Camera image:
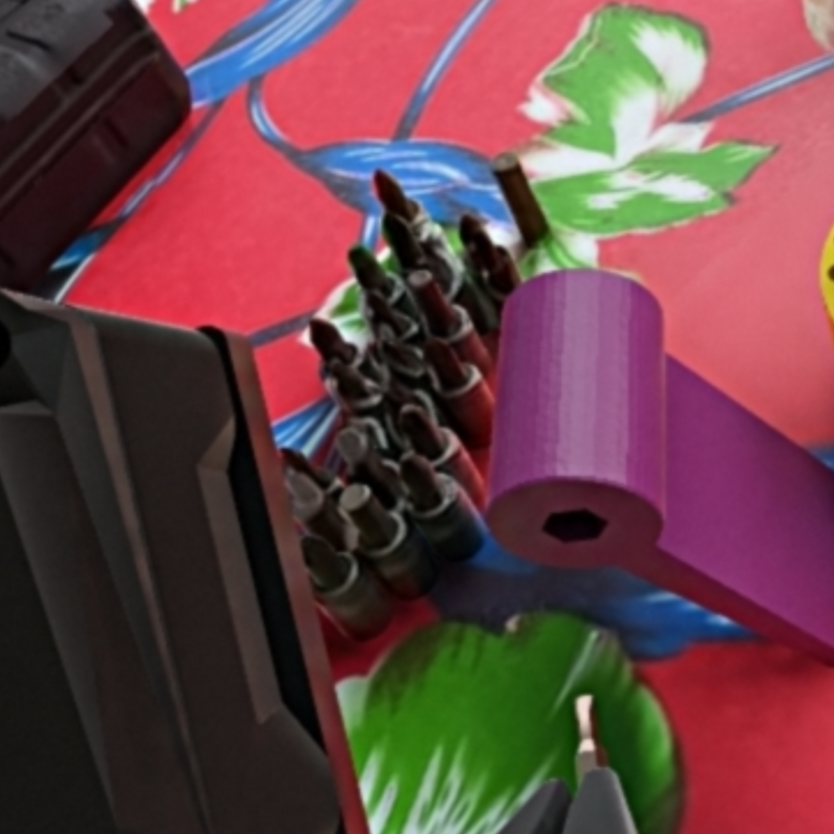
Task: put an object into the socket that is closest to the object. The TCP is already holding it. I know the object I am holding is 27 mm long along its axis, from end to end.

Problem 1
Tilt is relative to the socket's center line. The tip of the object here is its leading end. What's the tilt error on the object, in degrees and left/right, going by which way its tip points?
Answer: 8° left
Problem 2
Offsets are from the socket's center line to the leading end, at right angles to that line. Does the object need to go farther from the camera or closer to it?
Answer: Closer to the camera, by 3.1 mm.
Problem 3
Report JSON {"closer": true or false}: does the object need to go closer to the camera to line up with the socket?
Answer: {"closer": true}
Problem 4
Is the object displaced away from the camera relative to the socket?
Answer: Yes
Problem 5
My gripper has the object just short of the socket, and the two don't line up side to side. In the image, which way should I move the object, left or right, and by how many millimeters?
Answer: Left, 2.2 mm
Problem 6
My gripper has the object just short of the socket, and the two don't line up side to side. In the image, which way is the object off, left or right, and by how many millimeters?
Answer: Right, 2.2 mm
